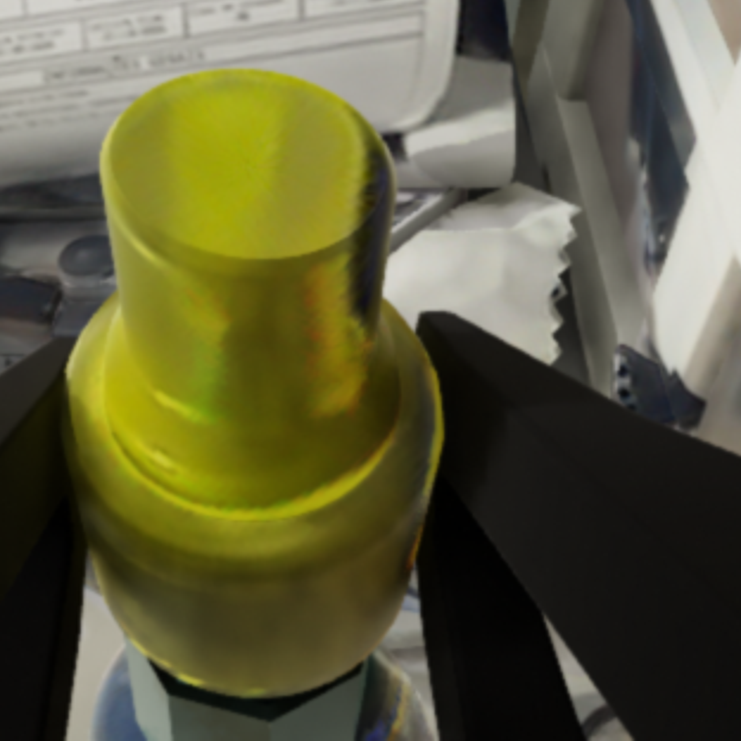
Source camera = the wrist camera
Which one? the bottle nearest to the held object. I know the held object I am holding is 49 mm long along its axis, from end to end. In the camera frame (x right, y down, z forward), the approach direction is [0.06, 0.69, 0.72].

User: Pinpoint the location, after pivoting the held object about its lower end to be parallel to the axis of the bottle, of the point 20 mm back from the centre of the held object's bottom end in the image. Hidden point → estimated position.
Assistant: x=249, y=397

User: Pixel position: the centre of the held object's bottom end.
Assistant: x=249, y=541

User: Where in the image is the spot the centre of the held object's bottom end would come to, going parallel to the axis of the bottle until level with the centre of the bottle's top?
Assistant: x=249, y=576

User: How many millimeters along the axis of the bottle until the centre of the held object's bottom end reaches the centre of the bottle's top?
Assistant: 5.9 mm

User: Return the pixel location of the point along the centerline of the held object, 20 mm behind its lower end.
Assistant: x=248, y=424

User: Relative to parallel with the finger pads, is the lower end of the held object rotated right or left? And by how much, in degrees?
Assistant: 1 degree right

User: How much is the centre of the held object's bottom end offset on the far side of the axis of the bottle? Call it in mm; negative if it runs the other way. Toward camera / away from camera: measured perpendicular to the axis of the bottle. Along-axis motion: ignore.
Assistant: 2.2

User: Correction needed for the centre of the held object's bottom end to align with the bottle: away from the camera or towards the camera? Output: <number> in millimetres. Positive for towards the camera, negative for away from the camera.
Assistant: 2.2

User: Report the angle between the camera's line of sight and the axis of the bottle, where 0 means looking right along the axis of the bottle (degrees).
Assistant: 30

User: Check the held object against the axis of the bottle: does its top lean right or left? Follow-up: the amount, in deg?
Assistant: 0 degrees

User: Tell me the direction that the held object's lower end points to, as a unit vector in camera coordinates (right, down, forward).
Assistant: [0.07, 0.59, 0.80]

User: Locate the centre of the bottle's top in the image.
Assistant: x=250, y=597

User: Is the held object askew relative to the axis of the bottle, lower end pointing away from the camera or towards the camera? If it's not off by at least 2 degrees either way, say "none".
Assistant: Away
